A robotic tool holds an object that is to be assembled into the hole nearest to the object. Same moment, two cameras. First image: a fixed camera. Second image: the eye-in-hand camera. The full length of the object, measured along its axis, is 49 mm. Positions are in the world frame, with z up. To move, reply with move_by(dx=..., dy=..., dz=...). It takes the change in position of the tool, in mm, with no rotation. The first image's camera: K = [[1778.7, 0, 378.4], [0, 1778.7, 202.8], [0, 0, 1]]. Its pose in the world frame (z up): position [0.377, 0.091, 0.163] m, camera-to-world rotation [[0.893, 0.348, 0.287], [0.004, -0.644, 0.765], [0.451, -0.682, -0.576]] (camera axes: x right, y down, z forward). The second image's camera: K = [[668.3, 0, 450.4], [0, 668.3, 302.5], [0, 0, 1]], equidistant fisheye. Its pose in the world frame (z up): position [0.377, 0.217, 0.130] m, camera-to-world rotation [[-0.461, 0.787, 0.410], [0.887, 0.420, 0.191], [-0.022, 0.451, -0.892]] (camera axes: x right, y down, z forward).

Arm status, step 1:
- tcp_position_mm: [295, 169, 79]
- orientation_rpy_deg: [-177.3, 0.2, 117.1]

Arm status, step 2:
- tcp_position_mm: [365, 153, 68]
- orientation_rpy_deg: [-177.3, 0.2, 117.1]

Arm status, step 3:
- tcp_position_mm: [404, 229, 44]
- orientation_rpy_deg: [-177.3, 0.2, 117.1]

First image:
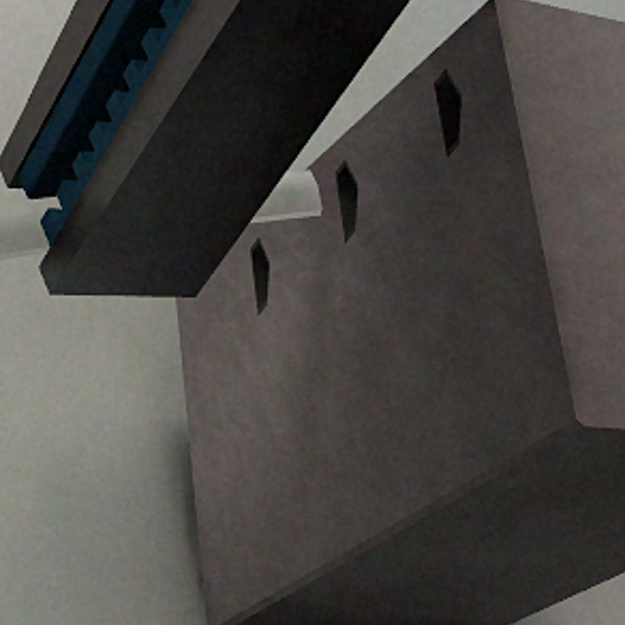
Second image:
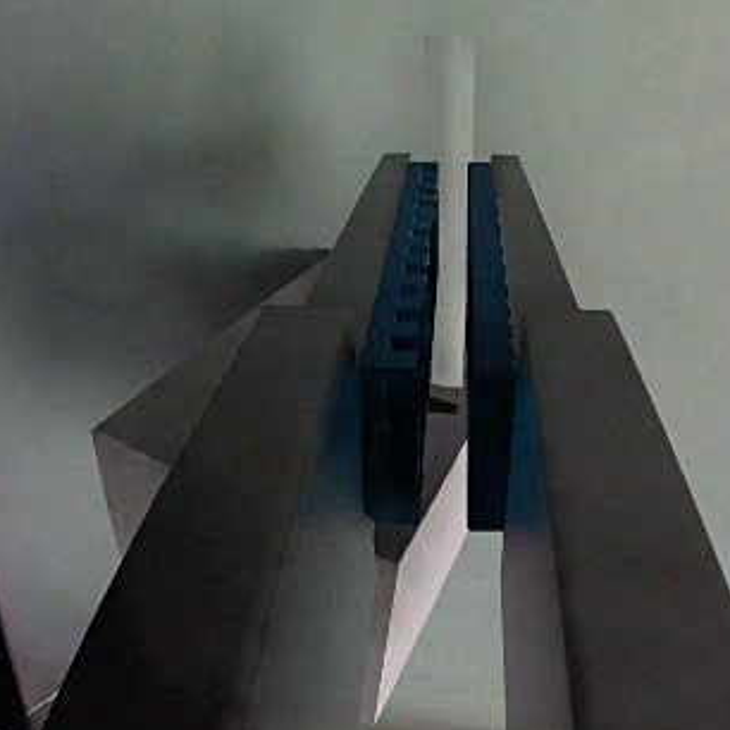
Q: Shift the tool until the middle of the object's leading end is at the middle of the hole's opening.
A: move_by(dx=3, dy=-1, dz=2)

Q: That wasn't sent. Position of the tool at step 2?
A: [365, 153, 68]
